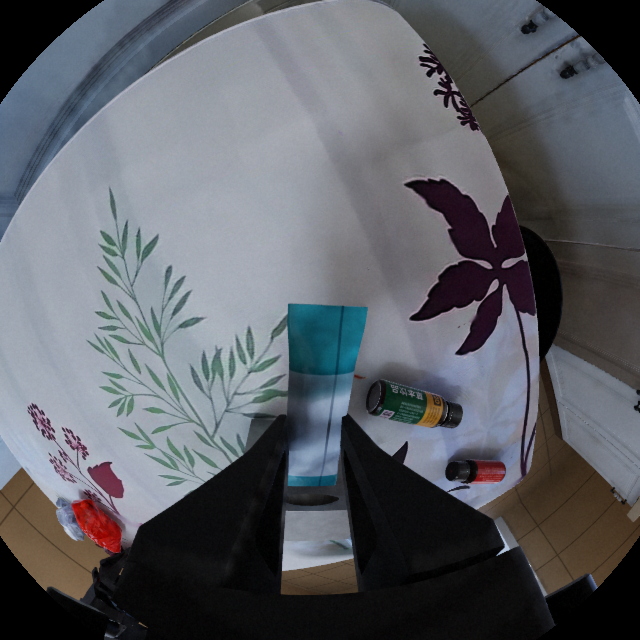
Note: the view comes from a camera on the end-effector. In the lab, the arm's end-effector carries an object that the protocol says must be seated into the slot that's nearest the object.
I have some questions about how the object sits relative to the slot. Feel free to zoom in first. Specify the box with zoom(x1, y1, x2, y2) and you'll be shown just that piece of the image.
zoom(190, 340, 430, 580)
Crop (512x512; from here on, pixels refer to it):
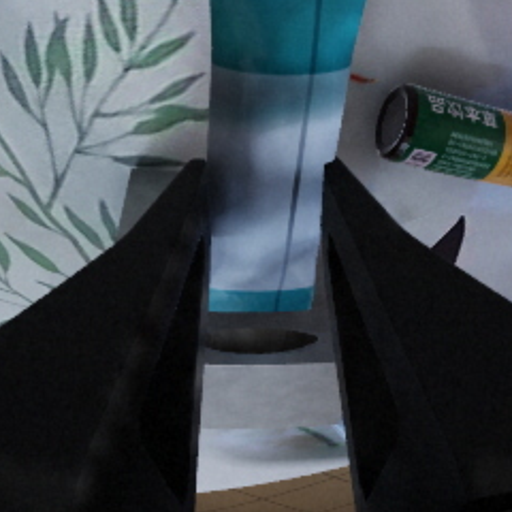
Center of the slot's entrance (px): (255, 340)
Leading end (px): (256, 310)
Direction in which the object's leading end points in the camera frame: [-0.08, 0.93, 0.35]
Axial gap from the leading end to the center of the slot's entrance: 8.7 mm
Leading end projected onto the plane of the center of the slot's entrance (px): (254, 331)
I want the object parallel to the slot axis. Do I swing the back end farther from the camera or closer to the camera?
Farther
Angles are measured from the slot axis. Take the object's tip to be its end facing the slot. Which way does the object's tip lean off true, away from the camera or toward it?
Away
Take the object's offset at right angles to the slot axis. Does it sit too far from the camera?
Yes.
